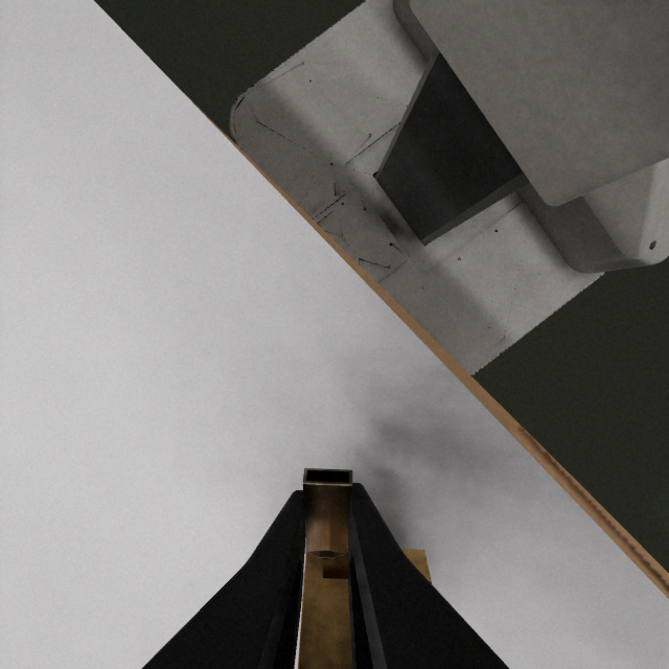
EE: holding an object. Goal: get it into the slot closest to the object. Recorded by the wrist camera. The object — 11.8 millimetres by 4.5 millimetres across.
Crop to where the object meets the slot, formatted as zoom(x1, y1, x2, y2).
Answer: zoom(260, 430, 460, 630)
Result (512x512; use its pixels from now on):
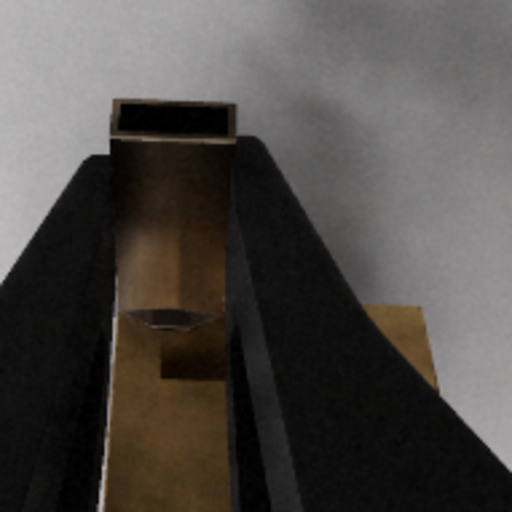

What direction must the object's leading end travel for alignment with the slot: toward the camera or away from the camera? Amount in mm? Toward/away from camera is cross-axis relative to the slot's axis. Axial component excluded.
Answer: toward, 3.2 mm

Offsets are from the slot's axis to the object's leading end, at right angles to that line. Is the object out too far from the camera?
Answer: Yes

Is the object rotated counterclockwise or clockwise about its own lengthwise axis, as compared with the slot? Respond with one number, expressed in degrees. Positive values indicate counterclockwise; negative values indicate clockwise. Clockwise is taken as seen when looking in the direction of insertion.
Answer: -1.7

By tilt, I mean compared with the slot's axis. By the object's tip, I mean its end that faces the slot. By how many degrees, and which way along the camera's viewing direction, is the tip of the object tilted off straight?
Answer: 9.3° away from the camera

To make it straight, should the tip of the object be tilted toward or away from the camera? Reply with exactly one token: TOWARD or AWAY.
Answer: TOWARD

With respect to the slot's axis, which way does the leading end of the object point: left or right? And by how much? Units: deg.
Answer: right, 0.1°
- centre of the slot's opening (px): (218, 354)
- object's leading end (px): (171, 311)
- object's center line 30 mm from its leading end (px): (173, 164)
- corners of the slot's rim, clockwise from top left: (160, 328), (274, 330), (278, 382), (159, 379)
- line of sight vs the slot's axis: 32.7°
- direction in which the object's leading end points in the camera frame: [-0.02, 0.81, 0.59]
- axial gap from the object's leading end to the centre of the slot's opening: 2.4 mm
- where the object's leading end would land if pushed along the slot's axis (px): (170, 325)
